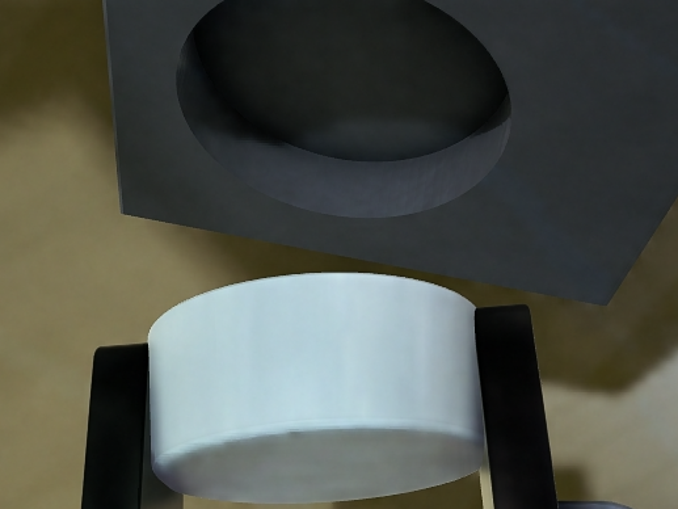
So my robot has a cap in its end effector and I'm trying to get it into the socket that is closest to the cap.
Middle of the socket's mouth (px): (342, 113)
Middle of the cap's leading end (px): (316, 336)
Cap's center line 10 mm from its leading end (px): (320, 408)
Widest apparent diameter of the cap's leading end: 334 px
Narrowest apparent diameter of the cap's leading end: 113 px
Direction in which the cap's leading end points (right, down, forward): [-0.07, -0.95, 0.30]
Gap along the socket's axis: 27.1 mm
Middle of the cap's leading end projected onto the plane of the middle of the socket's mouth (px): (343, 178)
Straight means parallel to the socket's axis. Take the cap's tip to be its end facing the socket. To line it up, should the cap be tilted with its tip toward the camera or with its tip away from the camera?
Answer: Tilt it 11° with its tip away from the camera.
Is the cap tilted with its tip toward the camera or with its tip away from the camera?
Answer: It's tilted 11° with its tip toward the camera.
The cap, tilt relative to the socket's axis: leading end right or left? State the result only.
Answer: Left
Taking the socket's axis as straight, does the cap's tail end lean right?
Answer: Yes
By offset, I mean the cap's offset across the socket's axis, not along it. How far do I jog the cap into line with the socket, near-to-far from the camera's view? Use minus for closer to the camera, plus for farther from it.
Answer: -13.6 mm
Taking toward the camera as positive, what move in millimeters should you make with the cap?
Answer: 13.6 mm
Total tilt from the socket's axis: 16 degrees
